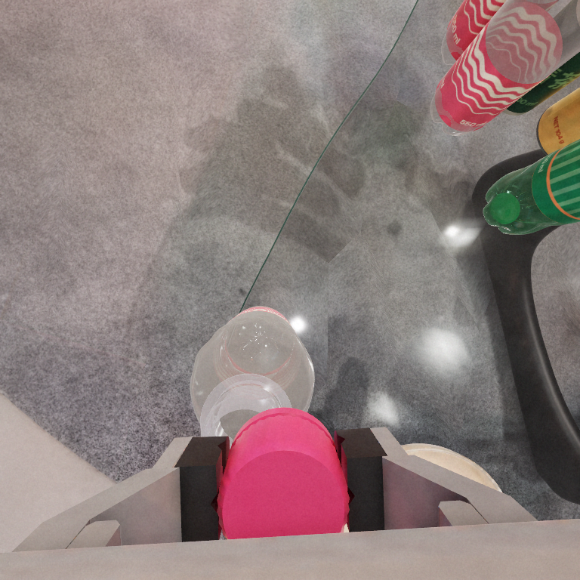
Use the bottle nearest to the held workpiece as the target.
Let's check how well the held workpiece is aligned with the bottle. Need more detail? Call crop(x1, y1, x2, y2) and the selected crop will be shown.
crop(150, 310, 410, 570)
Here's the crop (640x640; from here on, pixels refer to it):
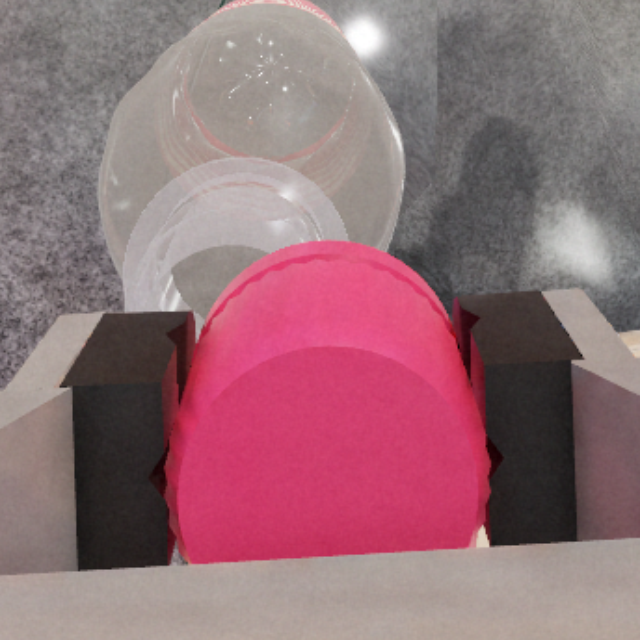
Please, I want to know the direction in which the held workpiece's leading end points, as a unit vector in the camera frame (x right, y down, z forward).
[-0.03, 0.00, 1.00]
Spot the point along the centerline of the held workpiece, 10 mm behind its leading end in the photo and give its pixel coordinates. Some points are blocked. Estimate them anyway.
(328, 429)
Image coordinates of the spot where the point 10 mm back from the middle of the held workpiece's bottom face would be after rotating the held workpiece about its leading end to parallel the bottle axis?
(332, 428)
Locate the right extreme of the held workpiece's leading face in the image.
(460, 375)
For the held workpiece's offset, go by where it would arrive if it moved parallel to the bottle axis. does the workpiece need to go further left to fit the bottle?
yes
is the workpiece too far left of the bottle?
no
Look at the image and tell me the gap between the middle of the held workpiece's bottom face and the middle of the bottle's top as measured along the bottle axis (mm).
4.6
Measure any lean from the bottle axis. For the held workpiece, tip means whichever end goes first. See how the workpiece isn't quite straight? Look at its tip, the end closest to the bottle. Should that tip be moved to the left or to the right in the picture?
Left
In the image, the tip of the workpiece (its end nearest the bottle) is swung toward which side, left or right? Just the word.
right
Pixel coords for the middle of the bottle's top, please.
(229, 334)
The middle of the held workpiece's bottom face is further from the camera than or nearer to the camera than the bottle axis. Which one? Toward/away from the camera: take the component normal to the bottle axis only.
Further
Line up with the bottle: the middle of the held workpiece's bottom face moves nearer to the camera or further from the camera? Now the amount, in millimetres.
2.3 mm nearer
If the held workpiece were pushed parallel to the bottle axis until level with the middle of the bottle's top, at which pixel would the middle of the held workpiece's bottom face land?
(325, 352)
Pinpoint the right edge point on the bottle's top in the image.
(335, 333)
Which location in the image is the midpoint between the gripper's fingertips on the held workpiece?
(326, 357)
